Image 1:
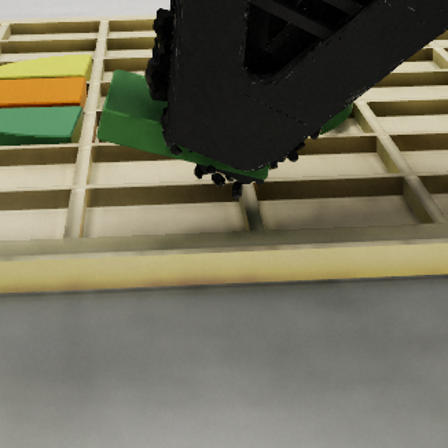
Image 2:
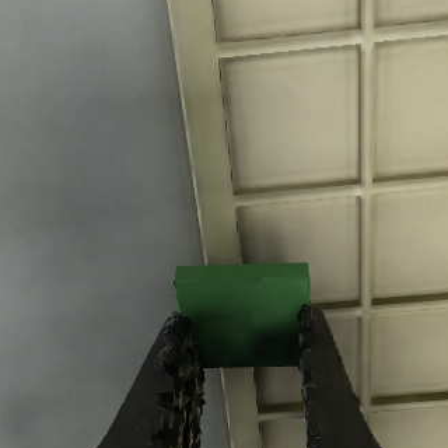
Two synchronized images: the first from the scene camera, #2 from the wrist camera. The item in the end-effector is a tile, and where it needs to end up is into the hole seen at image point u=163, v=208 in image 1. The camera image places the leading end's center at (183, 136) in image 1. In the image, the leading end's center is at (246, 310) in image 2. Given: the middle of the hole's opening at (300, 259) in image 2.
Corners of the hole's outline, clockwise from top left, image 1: (84, 188), (240, 182), (250, 231), (76, 238)
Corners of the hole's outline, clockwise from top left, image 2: (233, 205), (361, 194), (361, 307), (246, 316)
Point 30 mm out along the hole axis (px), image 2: (308, 325)
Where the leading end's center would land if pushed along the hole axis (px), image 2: (248, 278)
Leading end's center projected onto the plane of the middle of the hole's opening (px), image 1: (187, 230)
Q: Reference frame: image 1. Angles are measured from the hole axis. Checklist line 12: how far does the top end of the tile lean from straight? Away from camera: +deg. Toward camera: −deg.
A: -2°
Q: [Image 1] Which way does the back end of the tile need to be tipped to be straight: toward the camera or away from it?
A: The back end needs to be tipped away from the camera.
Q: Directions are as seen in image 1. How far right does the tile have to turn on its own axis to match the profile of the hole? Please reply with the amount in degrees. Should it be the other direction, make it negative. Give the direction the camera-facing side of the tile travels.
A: 2
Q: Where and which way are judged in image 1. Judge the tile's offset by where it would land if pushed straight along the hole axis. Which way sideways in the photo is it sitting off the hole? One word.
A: right
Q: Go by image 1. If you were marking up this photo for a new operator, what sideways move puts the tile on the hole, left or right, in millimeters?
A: Left, 3.8 mm
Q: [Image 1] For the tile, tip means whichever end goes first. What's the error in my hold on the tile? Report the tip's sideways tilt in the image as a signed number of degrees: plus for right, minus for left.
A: -16°
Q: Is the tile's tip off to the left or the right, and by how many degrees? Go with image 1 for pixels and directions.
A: The left, 16°
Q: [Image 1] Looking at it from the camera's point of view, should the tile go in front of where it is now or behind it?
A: behind
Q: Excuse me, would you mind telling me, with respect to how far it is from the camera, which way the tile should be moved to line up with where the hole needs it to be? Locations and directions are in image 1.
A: Farther from the camera
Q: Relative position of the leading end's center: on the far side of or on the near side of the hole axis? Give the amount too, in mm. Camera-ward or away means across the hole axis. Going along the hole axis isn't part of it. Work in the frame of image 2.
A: Far side, 4.4 mm
